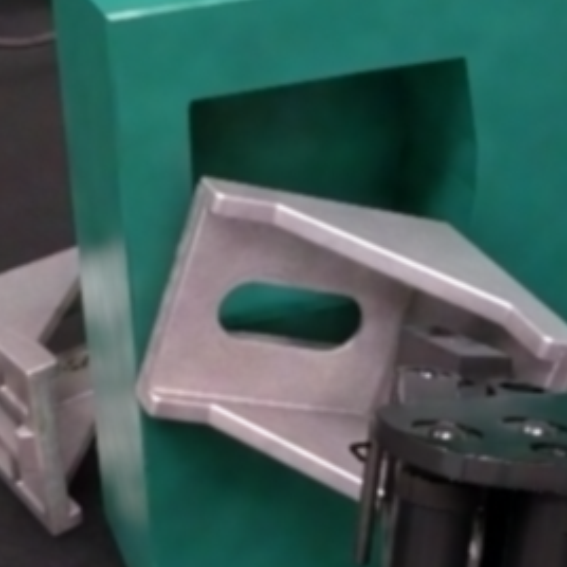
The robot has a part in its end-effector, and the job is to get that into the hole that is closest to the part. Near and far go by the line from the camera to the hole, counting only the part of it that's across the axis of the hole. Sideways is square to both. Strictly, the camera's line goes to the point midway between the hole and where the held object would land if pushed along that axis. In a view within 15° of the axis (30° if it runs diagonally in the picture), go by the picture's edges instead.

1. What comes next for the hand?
Roll the part 19.9 deg counterclockwise, as seen from its back end. Move the part 15.2 mm right and 7.9 mm towards the camera. Then slide it straight in.
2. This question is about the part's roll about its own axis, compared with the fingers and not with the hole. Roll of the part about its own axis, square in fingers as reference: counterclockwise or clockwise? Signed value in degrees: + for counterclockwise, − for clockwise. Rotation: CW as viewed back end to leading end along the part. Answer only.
-5.3
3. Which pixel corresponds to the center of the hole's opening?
(337, 195)
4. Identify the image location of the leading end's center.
(290, 300)
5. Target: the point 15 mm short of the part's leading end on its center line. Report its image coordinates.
(328, 349)
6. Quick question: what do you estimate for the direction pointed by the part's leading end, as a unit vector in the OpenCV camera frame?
[-0.22, -0.42, 0.88]
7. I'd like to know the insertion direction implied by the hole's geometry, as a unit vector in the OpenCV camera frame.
[-0.22, -0.41, 0.88]
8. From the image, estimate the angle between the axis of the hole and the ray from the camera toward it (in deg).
32.3 deg
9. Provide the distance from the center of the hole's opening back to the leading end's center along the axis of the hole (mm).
0.5 mm
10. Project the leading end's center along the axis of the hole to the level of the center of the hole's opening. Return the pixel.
(288, 298)
